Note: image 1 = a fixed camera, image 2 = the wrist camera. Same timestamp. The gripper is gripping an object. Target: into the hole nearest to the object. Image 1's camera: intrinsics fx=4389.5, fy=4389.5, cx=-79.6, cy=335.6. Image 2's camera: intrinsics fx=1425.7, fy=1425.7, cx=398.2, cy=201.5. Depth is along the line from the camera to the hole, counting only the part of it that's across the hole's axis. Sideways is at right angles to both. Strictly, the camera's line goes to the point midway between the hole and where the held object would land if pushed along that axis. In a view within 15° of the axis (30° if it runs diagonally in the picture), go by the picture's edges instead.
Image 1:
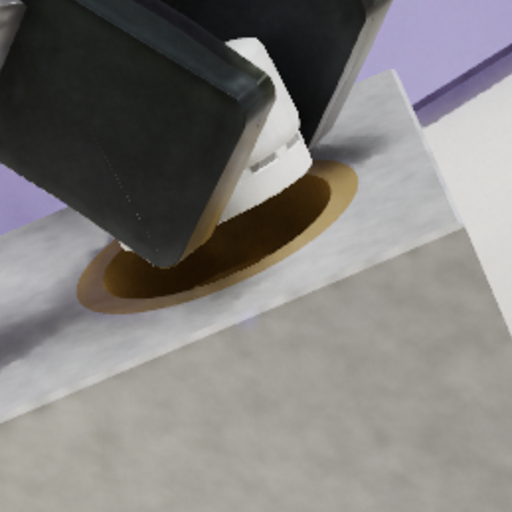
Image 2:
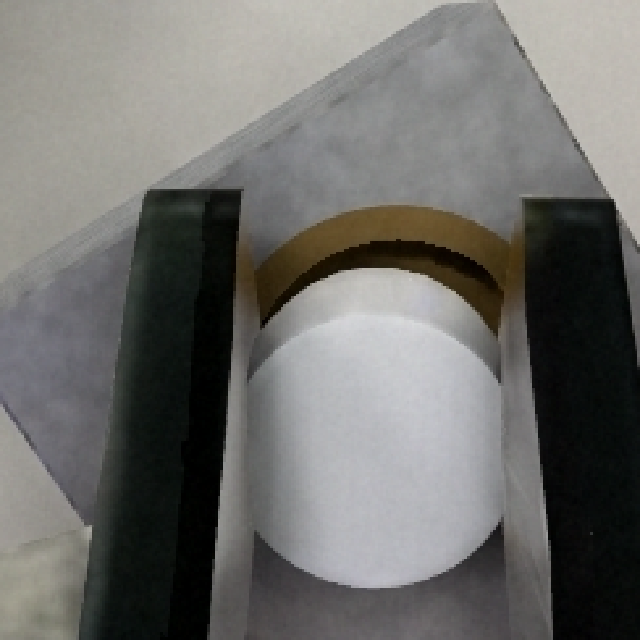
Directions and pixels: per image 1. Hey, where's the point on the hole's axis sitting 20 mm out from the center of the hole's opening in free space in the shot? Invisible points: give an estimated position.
(137, 58)
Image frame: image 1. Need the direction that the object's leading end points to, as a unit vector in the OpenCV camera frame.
[0.42, 0.89, 0.17]
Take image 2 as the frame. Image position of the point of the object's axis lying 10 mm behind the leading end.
(375, 437)
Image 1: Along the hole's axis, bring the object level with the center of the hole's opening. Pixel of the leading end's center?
(226, 226)
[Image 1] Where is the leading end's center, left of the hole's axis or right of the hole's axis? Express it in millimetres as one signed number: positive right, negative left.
1.3
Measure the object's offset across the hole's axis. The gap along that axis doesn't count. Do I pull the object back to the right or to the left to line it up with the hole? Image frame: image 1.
left
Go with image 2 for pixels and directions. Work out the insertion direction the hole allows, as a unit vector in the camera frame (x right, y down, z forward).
[-0.12, -0.12, 0.99]
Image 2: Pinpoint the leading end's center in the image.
(377, 389)
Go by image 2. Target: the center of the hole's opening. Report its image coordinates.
(395, 386)
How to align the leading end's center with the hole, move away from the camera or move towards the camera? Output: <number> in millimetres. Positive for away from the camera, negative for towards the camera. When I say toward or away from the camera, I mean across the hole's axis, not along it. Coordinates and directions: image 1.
-1.2
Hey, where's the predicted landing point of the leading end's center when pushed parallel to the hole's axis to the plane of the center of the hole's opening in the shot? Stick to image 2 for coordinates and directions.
(374, 382)
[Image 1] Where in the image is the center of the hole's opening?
(216, 235)
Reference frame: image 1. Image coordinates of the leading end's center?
(217, 205)
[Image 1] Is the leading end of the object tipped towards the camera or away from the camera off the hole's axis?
towards
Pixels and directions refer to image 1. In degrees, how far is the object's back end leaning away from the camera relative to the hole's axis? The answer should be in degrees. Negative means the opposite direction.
9
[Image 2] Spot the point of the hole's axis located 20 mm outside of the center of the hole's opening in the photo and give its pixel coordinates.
(429, 459)
